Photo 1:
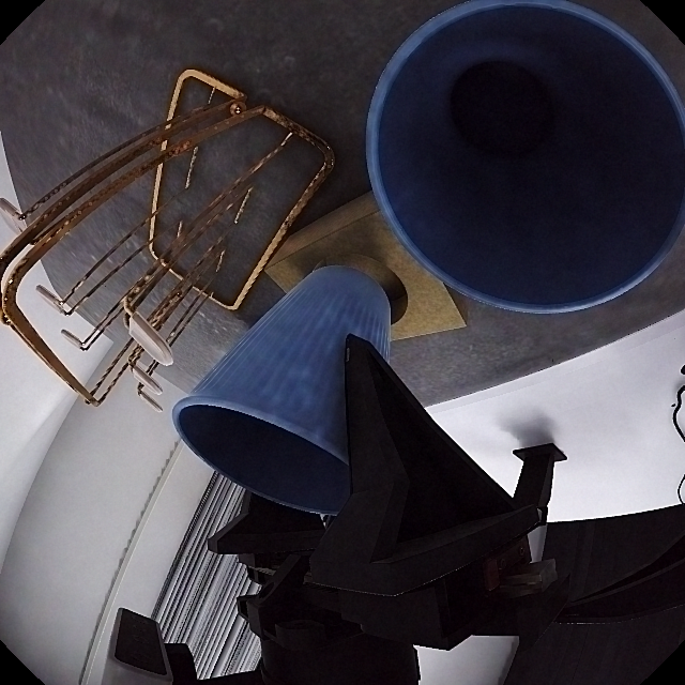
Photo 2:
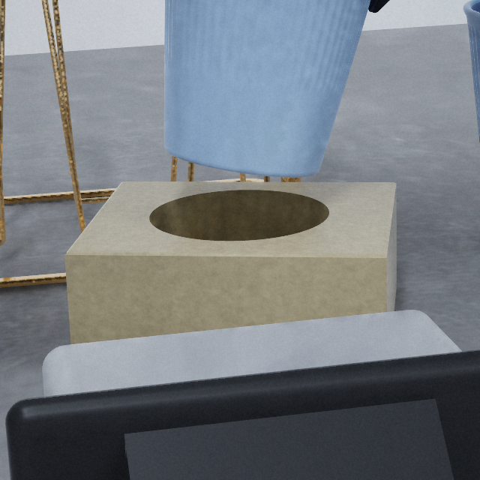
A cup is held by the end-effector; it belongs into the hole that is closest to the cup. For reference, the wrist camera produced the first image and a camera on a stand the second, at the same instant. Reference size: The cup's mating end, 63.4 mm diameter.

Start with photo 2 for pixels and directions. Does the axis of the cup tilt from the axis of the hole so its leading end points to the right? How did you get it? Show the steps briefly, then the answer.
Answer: Leading end at (241, 161)
50 mm back along its center line: (262, 22)
If it were straight, that would be at (236, 22)
The difference has a component of 25.8 px to the right
At about 2.85 px/mm, that's 25.8 / 2.85 = 9.1 mm
Its tail end leans asin(9.1 / 50) = 10° that way, so its leading end points to the left
So: no

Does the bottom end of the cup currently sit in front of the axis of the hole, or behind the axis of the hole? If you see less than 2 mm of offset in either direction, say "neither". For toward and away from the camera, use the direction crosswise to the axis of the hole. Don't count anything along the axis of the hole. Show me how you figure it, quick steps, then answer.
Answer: Photo 2: leading end at (241, 161), hole at (239, 214)
Photo 1: leading end at (343, 306), hole at (358, 294)
Let g be the gap along the axis, d the offset away from photo 2's camera, and s the offset to the right in photo 2
s ≈ 1.4 mm
In photo 2 it looks 18.9 mm out along the axis: 0.96 g + 0.28 d = 18.9
In photo 1 it looks -4.8 mm across the axis (right is positive): -0.87 d + 0.49 s = -4.8
Solving: g = 17.8 mm, d = 6.3 mm
So: behind

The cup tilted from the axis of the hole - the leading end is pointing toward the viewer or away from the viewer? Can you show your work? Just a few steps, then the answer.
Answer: If it were straight, the cup would be seen about 76° from end-on
It's seen about 81° from end-on
Its tail end leans 81 - 76 = 5° away from the viewer, so its leading end points toward the viewer
So: toward
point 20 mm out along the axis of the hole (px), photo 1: (348, 316)
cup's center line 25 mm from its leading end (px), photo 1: (331, 333)
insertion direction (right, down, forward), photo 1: [0.33, -0.77, 0.55]
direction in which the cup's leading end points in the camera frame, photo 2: [-0.15, 0.97, 0.20]
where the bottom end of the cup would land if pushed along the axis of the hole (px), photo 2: (243, 208)
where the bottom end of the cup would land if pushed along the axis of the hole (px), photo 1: (352, 286)
